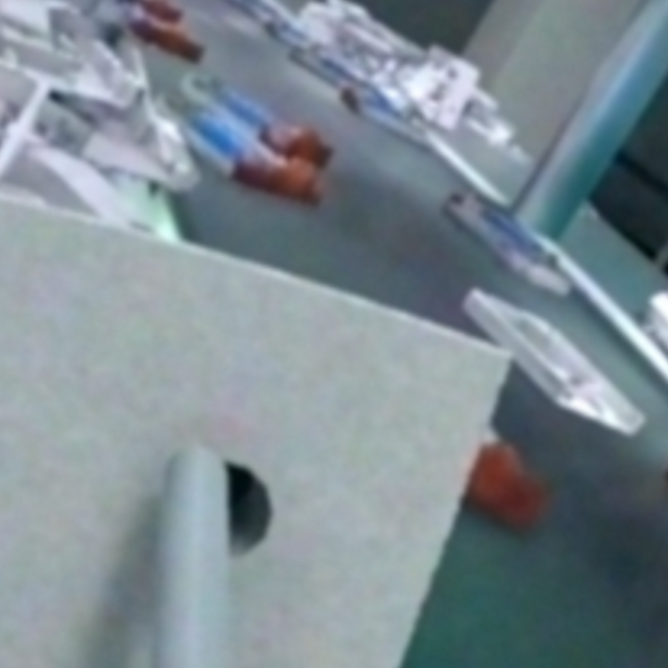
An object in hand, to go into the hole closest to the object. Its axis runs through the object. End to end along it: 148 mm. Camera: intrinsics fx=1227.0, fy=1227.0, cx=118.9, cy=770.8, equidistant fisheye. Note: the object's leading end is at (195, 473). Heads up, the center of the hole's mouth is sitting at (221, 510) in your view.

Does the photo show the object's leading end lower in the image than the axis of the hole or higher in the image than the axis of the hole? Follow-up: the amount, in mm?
higher, 6 mm

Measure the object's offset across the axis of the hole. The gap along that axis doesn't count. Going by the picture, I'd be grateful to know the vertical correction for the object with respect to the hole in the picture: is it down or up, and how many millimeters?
Down, 6 mm

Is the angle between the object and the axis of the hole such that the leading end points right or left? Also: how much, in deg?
right, 1°

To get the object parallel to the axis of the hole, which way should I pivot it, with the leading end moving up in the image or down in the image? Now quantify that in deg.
down, 17°

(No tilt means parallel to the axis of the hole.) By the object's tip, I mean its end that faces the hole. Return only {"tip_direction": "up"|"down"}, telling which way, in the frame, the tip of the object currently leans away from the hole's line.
{"tip_direction": "up"}

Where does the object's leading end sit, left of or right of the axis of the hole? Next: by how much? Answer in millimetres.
left, 3 mm

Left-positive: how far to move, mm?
-3 mm
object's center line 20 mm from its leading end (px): (192, 565)
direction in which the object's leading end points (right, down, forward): [0.06, -0.65, 0.75]
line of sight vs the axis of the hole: 12°
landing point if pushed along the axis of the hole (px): (194, 463)
